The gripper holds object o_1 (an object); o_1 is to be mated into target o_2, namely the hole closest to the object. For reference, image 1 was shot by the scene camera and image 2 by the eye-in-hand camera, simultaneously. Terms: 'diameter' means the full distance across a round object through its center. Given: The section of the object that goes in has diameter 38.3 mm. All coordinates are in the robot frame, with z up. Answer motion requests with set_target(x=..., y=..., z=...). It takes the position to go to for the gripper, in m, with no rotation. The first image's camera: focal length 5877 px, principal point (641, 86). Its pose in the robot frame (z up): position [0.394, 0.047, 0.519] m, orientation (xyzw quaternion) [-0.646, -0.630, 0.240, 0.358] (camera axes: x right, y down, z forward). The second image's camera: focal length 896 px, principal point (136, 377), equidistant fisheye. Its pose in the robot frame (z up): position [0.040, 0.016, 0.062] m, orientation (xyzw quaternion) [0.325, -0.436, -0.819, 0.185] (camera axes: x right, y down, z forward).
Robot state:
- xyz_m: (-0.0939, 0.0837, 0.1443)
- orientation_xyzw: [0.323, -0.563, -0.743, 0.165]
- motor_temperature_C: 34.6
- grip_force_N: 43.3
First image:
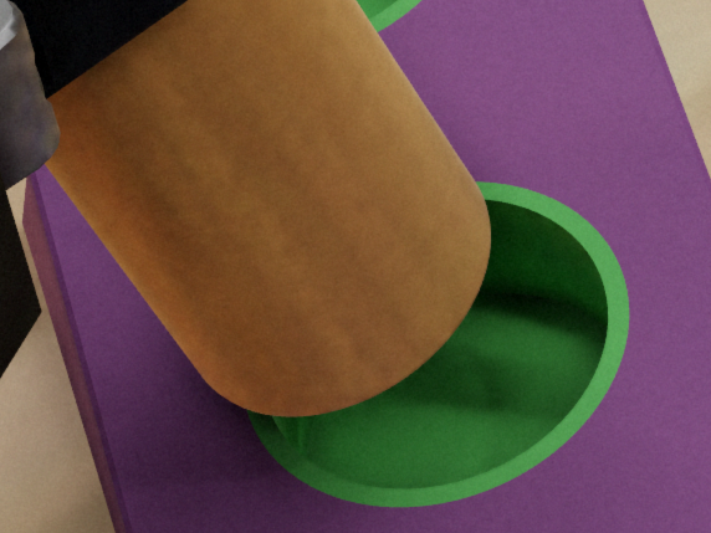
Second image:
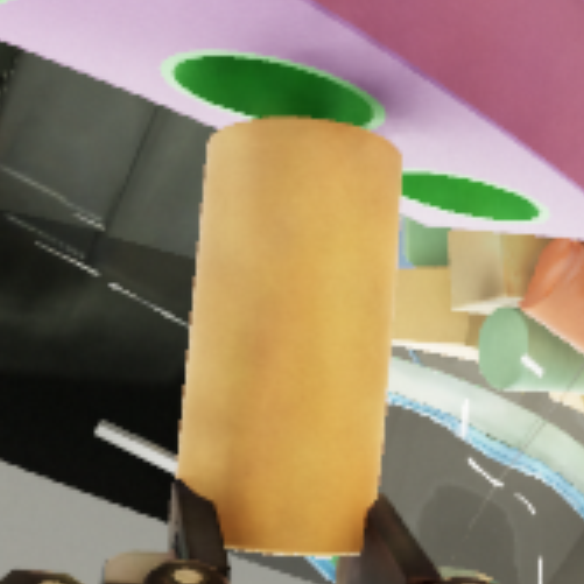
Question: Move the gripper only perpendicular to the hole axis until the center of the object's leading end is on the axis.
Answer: set_target(x=-0.0903, y=0.0913, z=0.1468)
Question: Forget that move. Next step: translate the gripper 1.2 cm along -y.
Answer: set_target(x=-0.0939, y=0.0717, z=0.1443)
